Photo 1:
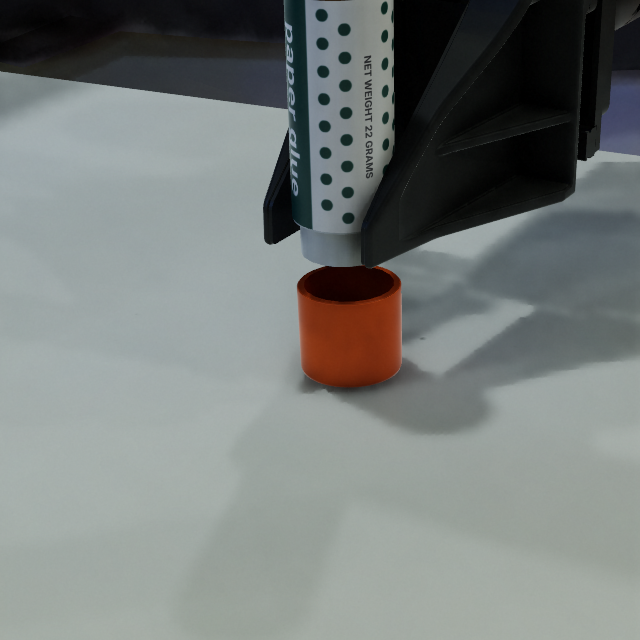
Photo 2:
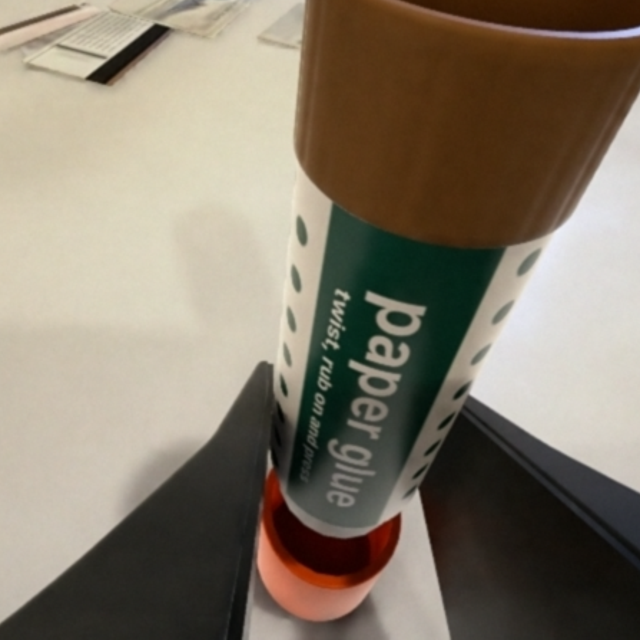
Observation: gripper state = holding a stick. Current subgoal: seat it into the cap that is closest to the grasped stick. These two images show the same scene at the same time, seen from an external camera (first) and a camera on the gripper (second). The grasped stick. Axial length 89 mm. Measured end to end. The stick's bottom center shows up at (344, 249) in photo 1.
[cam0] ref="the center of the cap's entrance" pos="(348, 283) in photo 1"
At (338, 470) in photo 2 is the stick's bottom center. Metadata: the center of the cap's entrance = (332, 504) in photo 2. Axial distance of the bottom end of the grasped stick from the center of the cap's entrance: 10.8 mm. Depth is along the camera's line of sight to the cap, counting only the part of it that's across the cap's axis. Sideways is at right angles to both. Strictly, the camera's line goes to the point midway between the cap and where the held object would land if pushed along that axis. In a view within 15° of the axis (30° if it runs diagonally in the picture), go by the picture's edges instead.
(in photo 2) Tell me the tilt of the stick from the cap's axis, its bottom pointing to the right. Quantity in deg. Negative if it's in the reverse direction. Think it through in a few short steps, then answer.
Bottom at (338, 470)
50 mm back along its center line: (390, 295)
If it were straight, that would be at (397, 299)
The difference has a component of 8.0 px to the left
At about 7.92 px/mm, that's 8.0 / 7.92 = 1.0 mm
Its upper end leans asin(1.0 / 50) = 1° that way, so its bottom points to the right
Answer: 1
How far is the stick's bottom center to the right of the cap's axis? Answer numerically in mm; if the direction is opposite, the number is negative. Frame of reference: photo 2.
-1.0
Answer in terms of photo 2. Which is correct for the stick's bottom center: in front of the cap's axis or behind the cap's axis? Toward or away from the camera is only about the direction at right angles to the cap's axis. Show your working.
Photo 2: bottom at (338, 470), cap at (332, 504)
Photo 1: bottom at (344, 249), cap at (348, 283)
Let g be the gap along the axis, d the offset away from photo 2's camera, and s the offset to the right in photo 2
s ≈ -1.0 mm
In photo 2 it looks 5.8 mm out along the axis: 0.38 g + 0.92 d + 0.01 s = 5.8
In photo 1 it looks 9.1 mm out along the axis: 0.92 g - 0.23 d + 0.33 s = 9.1
Solving: g = 10.7 mm, d = 1.9 mm
Answer: behind
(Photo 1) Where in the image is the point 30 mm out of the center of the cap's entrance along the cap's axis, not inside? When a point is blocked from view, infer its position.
(345, 179)
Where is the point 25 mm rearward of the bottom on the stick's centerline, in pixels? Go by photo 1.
(342, 162)
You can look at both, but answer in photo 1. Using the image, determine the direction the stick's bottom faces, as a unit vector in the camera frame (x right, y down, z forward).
[0.03, 0.90, 0.44]
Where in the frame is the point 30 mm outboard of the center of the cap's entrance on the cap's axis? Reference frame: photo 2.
(358, 432)
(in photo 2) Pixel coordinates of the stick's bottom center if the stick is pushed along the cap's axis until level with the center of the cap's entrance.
(330, 493)
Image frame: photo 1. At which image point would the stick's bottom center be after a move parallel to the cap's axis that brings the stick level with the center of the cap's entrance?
(345, 286)
